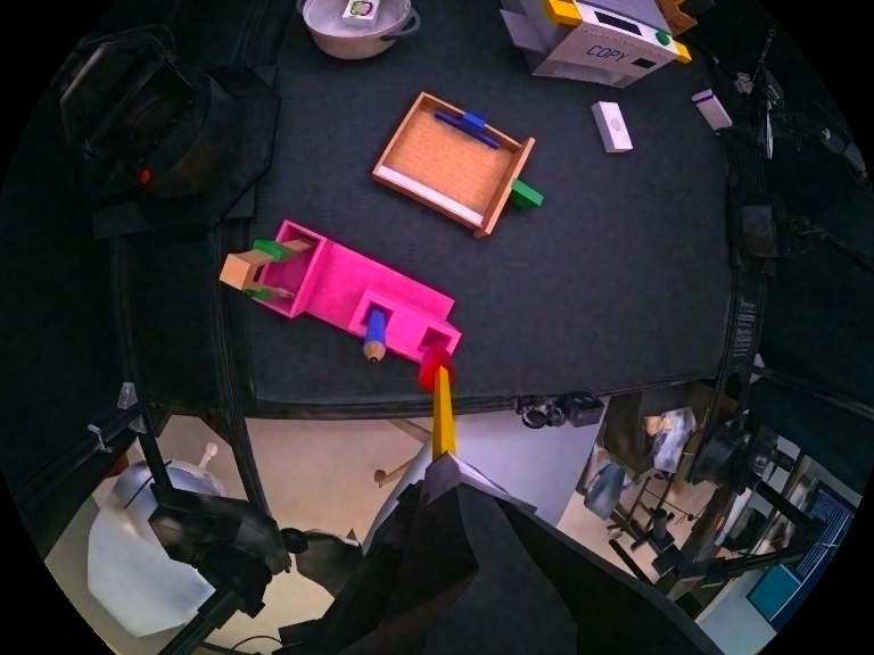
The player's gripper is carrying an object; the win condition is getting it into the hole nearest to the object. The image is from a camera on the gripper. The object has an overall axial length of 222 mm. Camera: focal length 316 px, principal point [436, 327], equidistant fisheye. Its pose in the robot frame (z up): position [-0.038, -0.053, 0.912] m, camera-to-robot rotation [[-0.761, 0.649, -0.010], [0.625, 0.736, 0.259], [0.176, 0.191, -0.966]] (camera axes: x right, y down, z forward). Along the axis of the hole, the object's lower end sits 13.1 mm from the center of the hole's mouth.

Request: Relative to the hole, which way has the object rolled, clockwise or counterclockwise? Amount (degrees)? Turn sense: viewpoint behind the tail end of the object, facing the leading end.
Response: 11° clockwise
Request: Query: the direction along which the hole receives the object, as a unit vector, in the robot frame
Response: [0.00, 0.00, -1.00]
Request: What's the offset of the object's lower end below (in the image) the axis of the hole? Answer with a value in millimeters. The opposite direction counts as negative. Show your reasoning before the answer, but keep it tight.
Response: Leading end at [436, 354], hole at [434, 344]
Gap along the axis ≈ 13.1 mm
Pushed straight in, it lands at [433, 350]
Its miss has a component of 6.2 px down in the image
Scale that way ≈ 1.21 px/mm
Offset = 6.2 / 1.21 = 5.1 mm
Answer: 5.1
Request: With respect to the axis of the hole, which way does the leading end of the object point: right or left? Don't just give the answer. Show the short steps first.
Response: Leading end at [436, 354]
50 mm back along its center line: [436, 374]
If it were straight, that would be at [450, 377]
The difference has a component of 14.4 px left
At about 1.61 px/mm, that's 14.4 / 1.61 = 8.9 mm
Its tail end leans asin(8.9 / 50) = 10° that way, so its leading end points right
Answer: right
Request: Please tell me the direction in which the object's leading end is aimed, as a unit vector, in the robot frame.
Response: [-0.11, 0.14, -0.98]
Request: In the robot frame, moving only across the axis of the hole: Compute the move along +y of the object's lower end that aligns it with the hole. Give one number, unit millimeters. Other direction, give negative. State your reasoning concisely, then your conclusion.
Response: Move right ≈ 0.3 mm, along [-0.77, 0.63, 0.00]
Move down in the image ≈ -5.1 mm, along [0.63, 0.77, 0.00]
y: 0.3 × 0.63 + -5.1 × 0.77 = -3.7 mm
Answer: -3.7
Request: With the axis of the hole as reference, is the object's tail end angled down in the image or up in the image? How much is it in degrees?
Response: 2° up
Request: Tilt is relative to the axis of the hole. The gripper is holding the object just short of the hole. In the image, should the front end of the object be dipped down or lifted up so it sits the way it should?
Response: up
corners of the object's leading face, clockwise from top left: [434, 341], [450, 353], [438, 368], [422, 356]
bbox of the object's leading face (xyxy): [422, 341, 450, 368]
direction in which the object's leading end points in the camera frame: [0.00, -0.15, 0.99]
